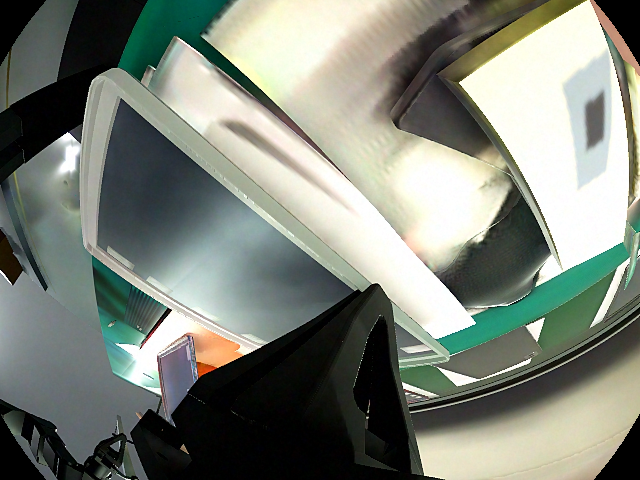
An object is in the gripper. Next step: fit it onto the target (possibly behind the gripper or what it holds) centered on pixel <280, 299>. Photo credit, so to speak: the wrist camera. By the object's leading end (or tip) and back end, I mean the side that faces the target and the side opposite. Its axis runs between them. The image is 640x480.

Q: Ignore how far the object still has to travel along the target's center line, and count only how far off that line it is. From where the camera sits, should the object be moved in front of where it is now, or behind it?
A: behind
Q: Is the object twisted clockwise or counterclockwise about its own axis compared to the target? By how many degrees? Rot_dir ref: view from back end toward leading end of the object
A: Clockwise, 5°
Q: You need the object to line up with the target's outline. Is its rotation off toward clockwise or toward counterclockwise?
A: It's off toward clockwise.
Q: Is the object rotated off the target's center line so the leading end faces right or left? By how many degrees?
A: Right, 3°
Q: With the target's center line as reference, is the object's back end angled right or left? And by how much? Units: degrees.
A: Left, 3°
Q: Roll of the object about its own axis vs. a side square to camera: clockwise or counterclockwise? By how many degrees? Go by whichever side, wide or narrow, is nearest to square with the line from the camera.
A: Clockwise, 30°
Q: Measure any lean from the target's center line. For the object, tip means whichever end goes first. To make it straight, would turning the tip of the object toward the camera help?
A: No
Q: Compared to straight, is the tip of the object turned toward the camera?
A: Yes
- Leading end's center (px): (259, 309)
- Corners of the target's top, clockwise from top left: (169, 32), (478, 322), (321, 370), (104, 253)
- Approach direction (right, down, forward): [0.09, -0.69, 0.72]
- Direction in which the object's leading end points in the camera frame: [0.17, -0.75, 0.63]
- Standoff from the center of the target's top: 22 mm
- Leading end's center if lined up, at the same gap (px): (275, 324)
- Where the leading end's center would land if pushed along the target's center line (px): (267, 282)
